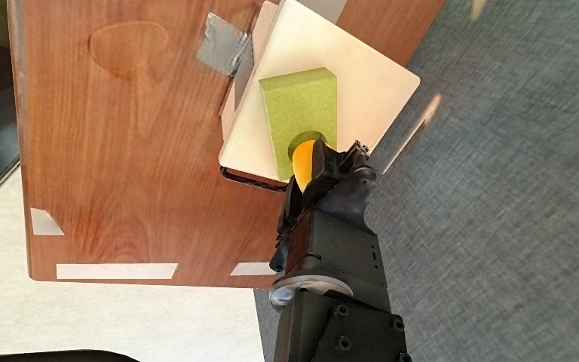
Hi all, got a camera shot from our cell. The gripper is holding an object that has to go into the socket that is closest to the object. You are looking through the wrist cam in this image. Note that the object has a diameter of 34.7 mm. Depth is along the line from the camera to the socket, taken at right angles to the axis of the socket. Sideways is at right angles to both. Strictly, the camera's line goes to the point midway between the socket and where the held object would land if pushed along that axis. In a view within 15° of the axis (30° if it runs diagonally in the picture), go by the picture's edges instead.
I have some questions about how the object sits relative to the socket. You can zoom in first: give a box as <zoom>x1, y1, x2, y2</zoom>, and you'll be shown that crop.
<zoom>280, 100, 380, 200</zoom>
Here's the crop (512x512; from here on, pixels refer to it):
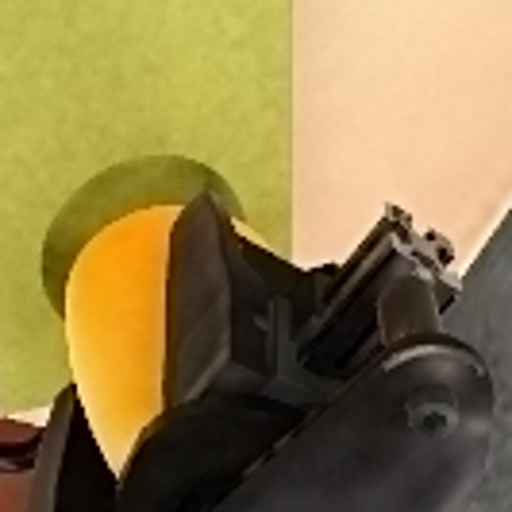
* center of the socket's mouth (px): x=144, y=253
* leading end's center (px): x=176, y=300
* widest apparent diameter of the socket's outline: 216 px
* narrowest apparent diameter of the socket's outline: 174 px
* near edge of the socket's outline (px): x=98, y=173
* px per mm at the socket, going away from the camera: 4.9
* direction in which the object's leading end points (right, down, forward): [0.08, -0.62, 0.78]
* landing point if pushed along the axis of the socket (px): x=147, y=251
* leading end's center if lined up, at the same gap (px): x=173, y=302
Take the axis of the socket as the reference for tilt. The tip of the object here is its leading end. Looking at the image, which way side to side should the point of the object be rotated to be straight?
Left
